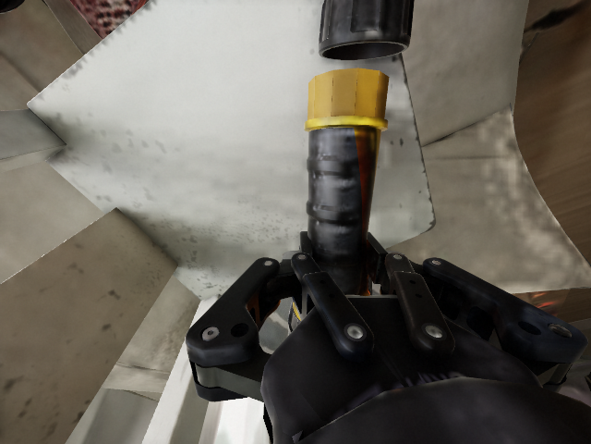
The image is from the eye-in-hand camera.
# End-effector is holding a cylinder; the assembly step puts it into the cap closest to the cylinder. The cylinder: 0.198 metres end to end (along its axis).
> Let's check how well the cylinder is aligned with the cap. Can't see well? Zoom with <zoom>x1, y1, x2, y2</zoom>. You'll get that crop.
<zoom>160, 0, 500, 340</zoom>
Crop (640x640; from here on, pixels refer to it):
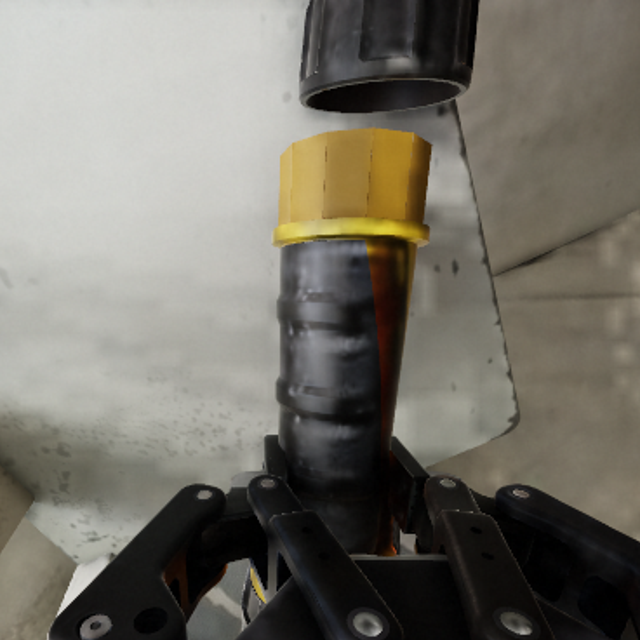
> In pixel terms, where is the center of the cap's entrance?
(379, 98)
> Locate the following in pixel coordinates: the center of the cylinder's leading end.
(353, 156)
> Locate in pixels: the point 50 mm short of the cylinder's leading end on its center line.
(342, 319)
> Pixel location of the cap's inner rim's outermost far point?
(377, 111)
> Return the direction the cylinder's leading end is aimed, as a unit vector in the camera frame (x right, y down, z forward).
[0.01, -0.96, -0.28]
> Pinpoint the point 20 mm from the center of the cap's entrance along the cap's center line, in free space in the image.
(372, 170)
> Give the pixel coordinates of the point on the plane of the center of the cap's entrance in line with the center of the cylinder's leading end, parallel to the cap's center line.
(358, 90)
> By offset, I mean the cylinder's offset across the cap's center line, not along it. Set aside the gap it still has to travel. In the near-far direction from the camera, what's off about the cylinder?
It's too near the camera.
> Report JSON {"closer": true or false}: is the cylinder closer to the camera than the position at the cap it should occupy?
{"closer": true}
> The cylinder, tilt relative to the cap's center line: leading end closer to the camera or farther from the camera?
farther
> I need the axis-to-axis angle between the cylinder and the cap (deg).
11.8°
